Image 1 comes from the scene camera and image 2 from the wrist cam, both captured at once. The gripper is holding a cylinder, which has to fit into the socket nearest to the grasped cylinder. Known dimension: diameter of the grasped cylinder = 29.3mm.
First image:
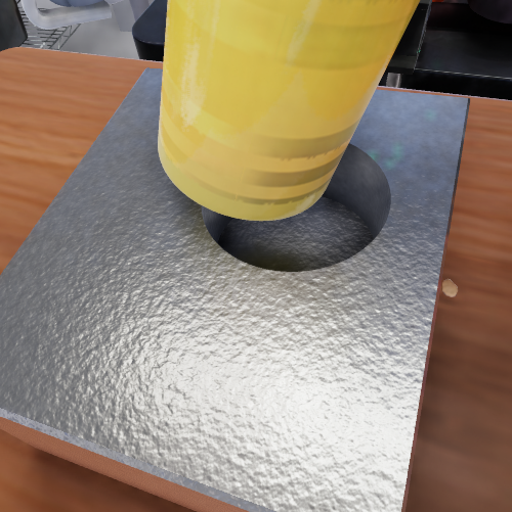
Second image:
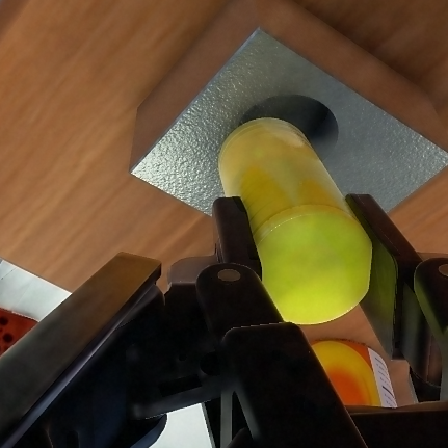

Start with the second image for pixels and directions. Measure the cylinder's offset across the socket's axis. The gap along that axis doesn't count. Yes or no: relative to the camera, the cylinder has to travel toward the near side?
Yes
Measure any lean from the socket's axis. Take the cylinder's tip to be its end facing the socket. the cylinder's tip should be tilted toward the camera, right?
yes
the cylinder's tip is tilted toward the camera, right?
no
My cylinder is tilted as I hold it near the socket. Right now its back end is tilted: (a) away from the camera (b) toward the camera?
b
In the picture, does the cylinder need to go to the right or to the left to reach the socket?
It needs to go to the right.
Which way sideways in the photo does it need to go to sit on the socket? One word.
right
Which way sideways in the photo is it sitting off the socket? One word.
left
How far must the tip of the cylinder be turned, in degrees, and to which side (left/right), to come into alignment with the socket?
8 degrees, right
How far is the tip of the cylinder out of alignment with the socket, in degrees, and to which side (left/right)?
8 degrees, left
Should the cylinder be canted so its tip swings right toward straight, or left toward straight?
Right
